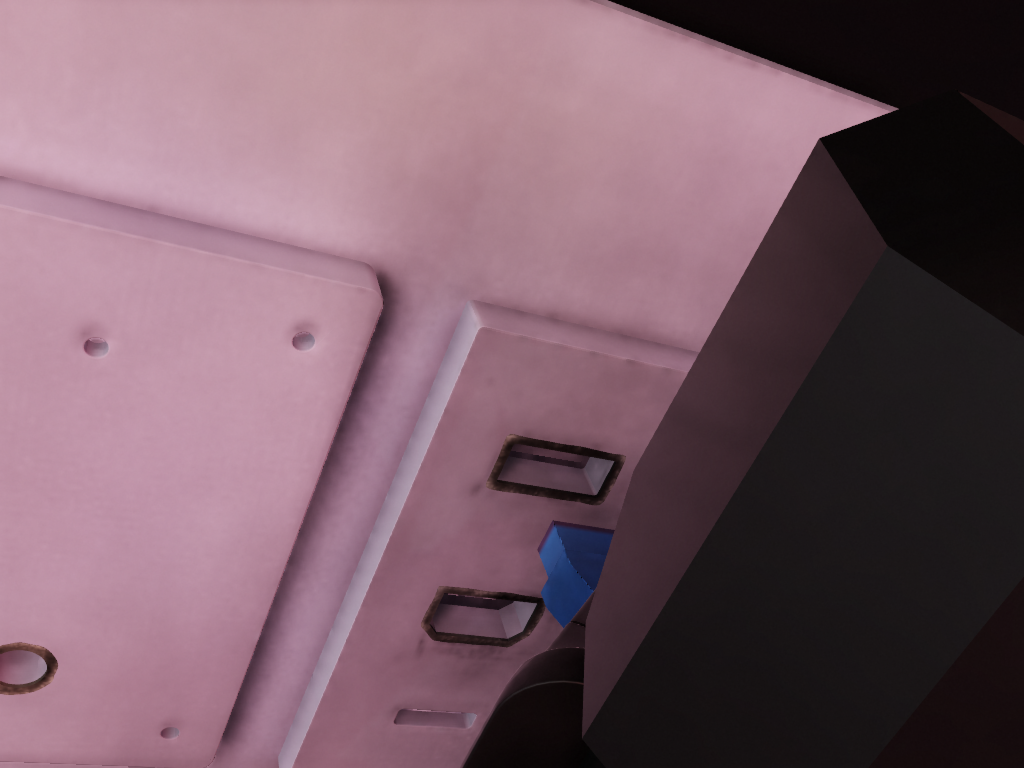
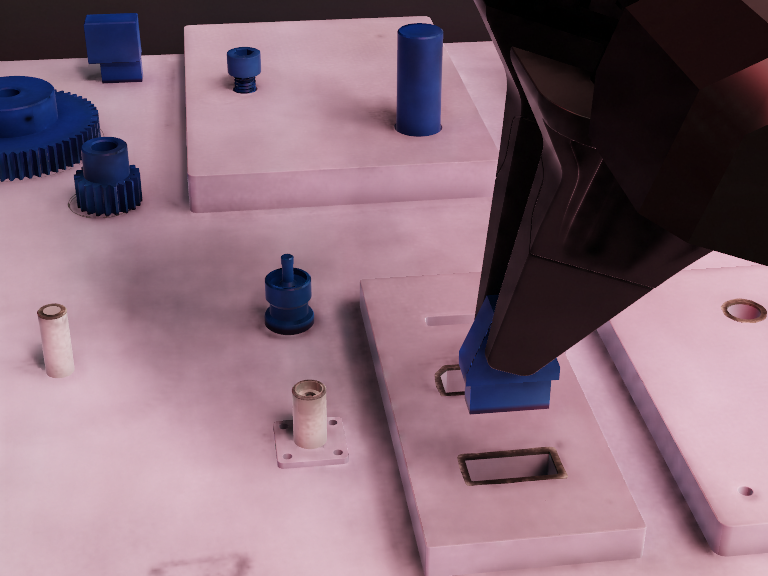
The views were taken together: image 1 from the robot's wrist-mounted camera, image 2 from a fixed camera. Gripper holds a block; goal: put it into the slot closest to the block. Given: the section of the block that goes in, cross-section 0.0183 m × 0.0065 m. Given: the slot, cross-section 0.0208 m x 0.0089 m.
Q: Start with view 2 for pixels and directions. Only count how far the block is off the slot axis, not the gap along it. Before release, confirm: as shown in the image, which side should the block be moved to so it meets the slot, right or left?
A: Right

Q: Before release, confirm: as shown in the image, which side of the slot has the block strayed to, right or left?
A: Left

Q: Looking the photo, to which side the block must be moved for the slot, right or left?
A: Right
